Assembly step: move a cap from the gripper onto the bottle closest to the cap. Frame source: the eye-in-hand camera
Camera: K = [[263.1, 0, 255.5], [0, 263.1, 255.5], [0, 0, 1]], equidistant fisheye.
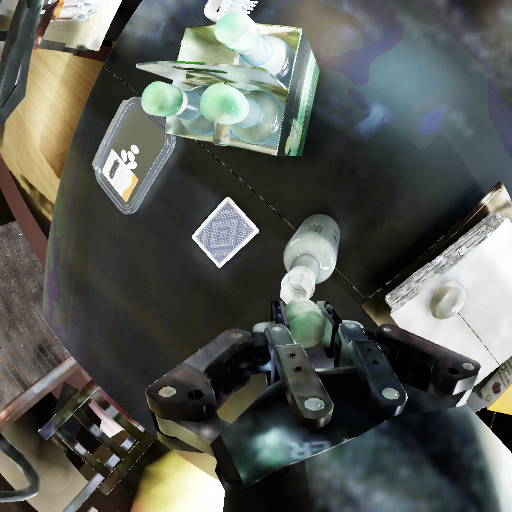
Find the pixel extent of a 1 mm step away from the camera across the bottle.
1.3
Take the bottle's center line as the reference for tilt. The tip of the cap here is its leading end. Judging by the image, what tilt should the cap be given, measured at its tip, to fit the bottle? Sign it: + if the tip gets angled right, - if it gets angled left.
18°
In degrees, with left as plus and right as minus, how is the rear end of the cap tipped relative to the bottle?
-18°
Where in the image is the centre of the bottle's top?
(294, 294)
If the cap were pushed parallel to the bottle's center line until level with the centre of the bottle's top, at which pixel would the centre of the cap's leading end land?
(303, 306)
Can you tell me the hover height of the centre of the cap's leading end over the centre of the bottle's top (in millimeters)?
12 mm
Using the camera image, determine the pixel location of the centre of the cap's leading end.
(300, 316)
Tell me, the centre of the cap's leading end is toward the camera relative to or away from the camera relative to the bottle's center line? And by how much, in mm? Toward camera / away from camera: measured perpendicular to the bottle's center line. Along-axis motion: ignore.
away, 6 mm
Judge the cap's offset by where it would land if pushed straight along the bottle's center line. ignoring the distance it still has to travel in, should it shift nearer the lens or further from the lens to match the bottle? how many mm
nearer the lens, 6 mm
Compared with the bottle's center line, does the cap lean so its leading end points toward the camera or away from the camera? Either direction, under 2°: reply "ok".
away
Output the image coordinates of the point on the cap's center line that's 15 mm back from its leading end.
(304, 326)
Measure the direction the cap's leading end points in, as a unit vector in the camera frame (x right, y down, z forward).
[-0.02, -0.22, 0.98]
